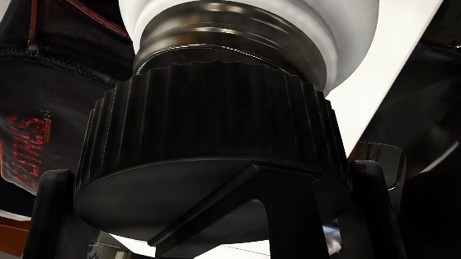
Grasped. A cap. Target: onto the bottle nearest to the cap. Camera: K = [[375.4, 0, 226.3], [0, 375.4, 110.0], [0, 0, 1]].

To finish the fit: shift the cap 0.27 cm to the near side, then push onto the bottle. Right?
Not yet. That move goes the wrong way. Swing the cap's back end 14° left and 3° to the far side, pivoting on its leading end. Shift the cap 0.27 cm to the far side. Then guide it straight on.
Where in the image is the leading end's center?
[213, 135]
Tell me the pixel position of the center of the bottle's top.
[221, 108]
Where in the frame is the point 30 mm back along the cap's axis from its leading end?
[216, 243]
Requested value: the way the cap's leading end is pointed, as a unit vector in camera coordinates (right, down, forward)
[-0.04, -0.85, 0.53]
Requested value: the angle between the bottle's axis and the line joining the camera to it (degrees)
59°
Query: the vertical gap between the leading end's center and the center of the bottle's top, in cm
1.09 cm
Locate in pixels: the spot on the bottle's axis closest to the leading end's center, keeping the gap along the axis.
[214, 139]
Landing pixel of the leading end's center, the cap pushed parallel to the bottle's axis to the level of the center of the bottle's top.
[221, 103]
